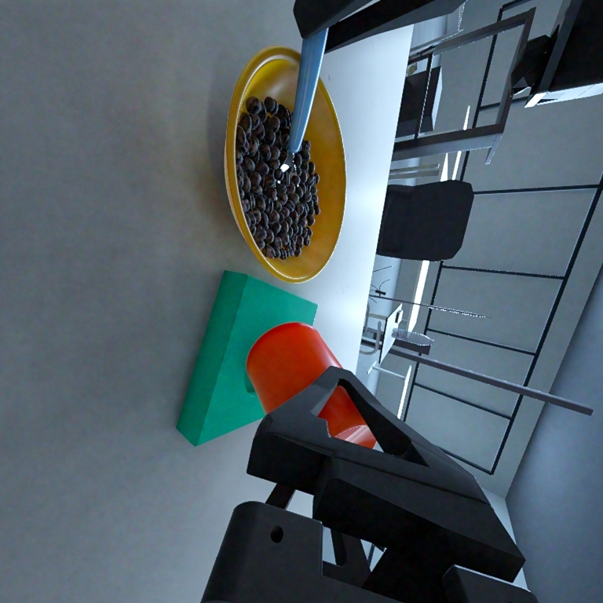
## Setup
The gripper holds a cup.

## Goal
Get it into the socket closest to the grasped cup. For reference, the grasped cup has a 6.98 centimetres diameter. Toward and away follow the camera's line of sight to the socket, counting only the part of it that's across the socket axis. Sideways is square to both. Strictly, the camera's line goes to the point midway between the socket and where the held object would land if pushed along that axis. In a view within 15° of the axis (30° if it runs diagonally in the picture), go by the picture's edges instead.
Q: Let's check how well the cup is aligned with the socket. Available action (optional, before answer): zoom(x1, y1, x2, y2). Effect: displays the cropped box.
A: zoom(230, 230, 460, 460)
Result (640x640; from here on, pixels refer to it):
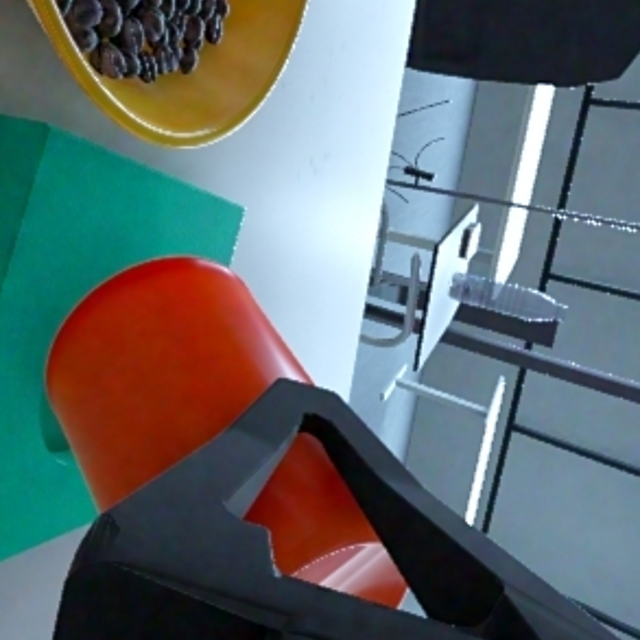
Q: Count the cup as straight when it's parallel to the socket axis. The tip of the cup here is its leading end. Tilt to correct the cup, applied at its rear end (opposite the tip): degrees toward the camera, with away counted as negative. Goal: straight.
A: -21°
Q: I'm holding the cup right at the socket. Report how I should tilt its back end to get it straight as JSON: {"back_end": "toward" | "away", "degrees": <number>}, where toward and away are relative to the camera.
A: {"back_end": "away", "degrees": 21}
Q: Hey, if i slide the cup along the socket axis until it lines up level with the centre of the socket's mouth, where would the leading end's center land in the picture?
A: (95, 326)
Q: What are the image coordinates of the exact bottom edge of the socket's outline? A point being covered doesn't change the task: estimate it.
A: (71, 466)
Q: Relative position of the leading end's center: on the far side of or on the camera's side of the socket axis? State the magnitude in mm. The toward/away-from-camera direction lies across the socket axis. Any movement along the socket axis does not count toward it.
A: 21.3 mm to the camera's side
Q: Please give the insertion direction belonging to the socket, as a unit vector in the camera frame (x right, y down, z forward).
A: [-0.83, -0.20, 0.52]
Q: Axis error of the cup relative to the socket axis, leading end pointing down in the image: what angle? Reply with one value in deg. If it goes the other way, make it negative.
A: -25
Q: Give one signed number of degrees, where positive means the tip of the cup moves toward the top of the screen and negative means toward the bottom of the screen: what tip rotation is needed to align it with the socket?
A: -25
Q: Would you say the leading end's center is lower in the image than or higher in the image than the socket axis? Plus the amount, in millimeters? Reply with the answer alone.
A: 9.8 mm higher
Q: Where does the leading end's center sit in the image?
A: (158, 353)
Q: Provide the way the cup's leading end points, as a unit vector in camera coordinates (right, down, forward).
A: [-0.40, -0.39, 0.83]
